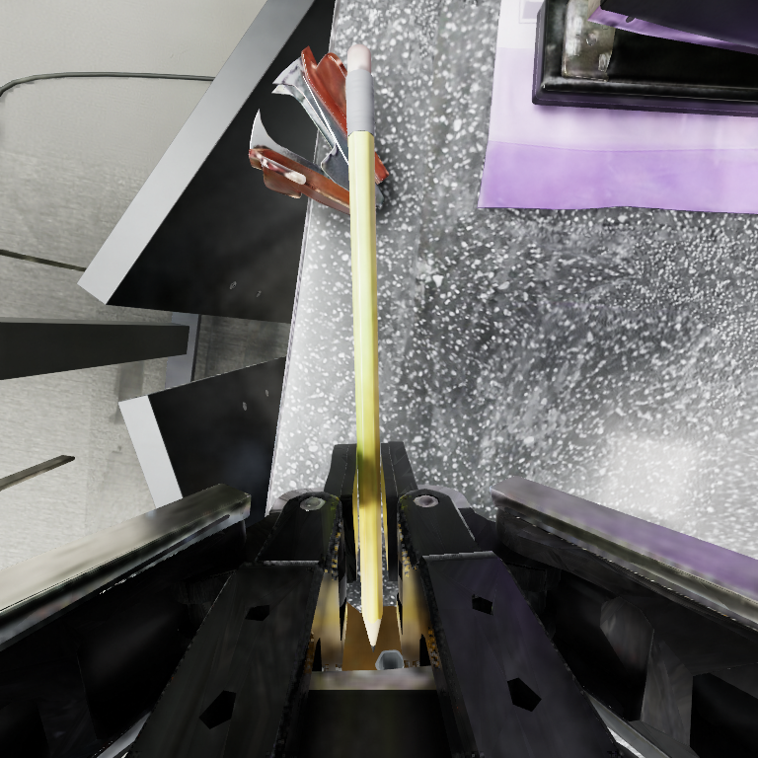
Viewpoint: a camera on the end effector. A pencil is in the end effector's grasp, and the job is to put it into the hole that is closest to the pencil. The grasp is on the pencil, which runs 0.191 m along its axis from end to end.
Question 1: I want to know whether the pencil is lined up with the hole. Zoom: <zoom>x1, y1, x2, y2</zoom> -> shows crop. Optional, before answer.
<zoom>300, 580, 420, 700</zoom>
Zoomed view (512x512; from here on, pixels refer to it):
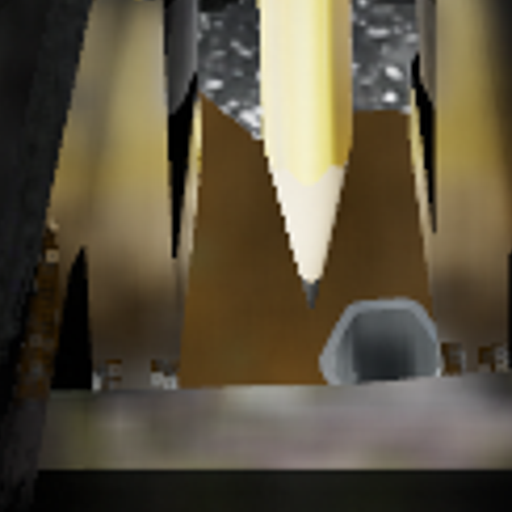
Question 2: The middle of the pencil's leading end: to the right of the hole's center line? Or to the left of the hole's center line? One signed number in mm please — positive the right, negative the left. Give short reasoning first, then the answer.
Leading end at (312, 305), hole at (386, 358)
Gap along the axis ≈ 1.8 mm
Pushed straight in, it lands at (312, 324)
Its miss has a component of 71.9 px to the left
Scale that way ≈ 11.86 px/mm
Offset = 71.9 / 11.86 = 6.1 mm
Answer: -6.1
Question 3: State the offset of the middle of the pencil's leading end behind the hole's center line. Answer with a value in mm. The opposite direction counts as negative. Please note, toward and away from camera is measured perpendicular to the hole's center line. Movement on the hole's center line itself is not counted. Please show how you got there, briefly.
Leading end at (312, 305), hole at (386, 358)
Gap along the axis ≈ 1.8 mm
Pushed straight in, it lands at (312, 324)
Its miss has a component of 39.0 px away from the viewer
Scale that way ≈ 11.93 px/mm
Offset = 39.0 / 11.93 = 3.3 mm
Answer: 3.3
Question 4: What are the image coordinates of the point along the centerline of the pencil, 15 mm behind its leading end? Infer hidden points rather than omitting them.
(308, 150)
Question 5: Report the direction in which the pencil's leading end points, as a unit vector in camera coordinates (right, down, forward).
[0.02, 0.99, 0.15]
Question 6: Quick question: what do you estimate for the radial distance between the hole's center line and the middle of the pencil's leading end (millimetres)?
6.9
